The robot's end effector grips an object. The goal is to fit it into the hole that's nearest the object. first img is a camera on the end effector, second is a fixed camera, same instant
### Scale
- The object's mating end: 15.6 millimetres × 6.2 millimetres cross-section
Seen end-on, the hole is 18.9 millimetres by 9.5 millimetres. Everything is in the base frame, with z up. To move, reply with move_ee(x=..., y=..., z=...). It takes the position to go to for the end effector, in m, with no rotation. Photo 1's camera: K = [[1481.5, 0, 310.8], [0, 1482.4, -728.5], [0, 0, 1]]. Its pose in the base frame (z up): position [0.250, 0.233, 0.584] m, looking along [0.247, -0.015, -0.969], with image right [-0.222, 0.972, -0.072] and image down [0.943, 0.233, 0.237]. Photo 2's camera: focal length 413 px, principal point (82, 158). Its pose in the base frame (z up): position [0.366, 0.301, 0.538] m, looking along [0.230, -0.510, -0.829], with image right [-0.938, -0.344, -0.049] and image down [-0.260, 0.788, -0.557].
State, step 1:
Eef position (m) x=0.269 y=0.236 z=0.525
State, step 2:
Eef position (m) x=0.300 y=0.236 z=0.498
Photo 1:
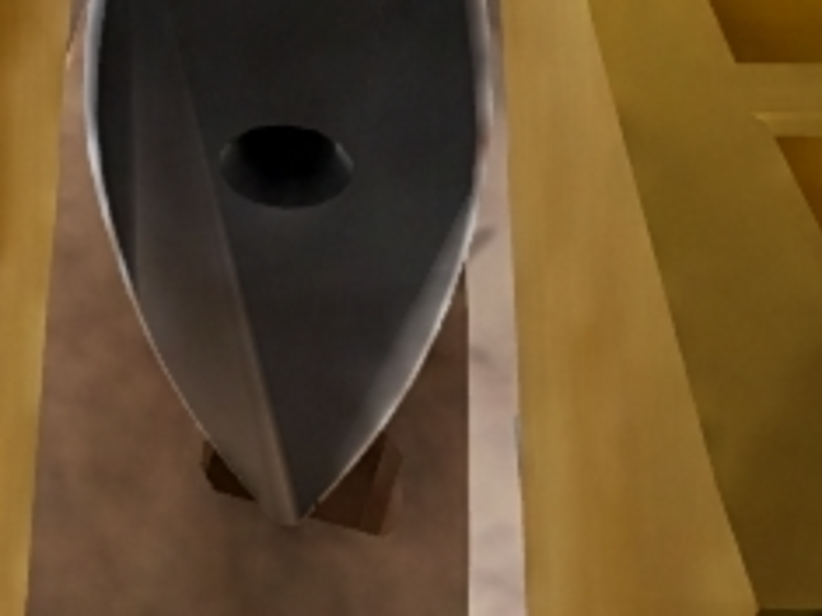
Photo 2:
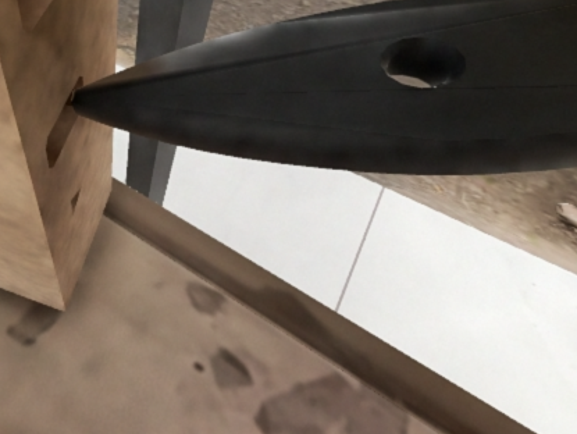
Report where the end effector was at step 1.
x=0.269 y=0.236 z=0.525
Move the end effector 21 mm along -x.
move_ee(x=0.279, y=0.236, z=0.498)
